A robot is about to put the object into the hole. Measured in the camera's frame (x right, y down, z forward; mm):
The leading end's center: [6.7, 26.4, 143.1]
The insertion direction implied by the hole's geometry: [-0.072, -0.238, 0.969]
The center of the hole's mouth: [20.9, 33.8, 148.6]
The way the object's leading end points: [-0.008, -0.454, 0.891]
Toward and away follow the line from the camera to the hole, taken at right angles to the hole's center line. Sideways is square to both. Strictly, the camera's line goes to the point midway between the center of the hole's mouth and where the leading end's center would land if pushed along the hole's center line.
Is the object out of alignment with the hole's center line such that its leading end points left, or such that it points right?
right

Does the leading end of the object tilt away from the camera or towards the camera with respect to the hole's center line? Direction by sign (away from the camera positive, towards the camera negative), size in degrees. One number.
-11

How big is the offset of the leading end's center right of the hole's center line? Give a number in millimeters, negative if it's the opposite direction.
-10.6

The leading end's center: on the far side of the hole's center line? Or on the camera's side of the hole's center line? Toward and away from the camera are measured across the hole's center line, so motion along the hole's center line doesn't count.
camera's side
